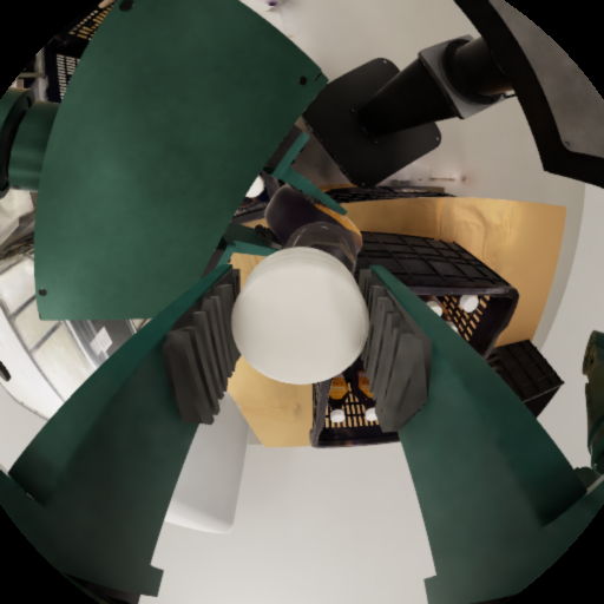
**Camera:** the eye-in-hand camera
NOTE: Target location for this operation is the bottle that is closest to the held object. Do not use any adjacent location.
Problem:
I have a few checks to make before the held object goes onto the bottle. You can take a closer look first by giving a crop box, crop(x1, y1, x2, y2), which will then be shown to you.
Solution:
crop(180, 150, 420, 390)
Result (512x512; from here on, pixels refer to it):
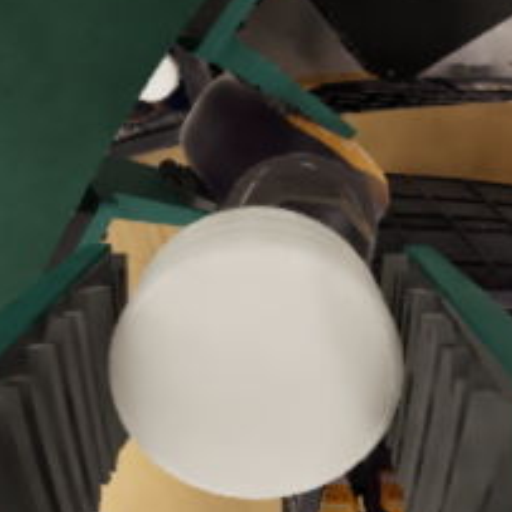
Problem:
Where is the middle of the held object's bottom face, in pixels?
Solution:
(257, 326)
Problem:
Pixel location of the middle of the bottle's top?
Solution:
(305, 261)
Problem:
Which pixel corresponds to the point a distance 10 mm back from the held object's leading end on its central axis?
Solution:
(256, 357)
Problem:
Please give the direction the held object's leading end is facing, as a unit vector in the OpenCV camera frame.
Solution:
[0.00, -0.40, 0.92]
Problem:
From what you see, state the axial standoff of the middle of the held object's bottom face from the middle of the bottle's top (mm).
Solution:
36.1
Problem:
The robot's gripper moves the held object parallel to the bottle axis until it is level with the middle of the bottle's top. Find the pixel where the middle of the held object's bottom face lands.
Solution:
(259, 237)
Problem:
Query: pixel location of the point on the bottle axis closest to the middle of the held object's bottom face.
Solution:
(319, 356)
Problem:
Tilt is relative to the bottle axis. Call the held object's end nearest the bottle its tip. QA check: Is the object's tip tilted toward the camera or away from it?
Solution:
The tip is tilted 7.2° away from the camera.
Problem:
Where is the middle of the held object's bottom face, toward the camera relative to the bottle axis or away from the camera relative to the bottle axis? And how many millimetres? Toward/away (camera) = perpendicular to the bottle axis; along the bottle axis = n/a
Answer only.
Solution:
6.1 mm toward
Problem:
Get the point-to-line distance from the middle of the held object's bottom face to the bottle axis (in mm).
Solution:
11.1
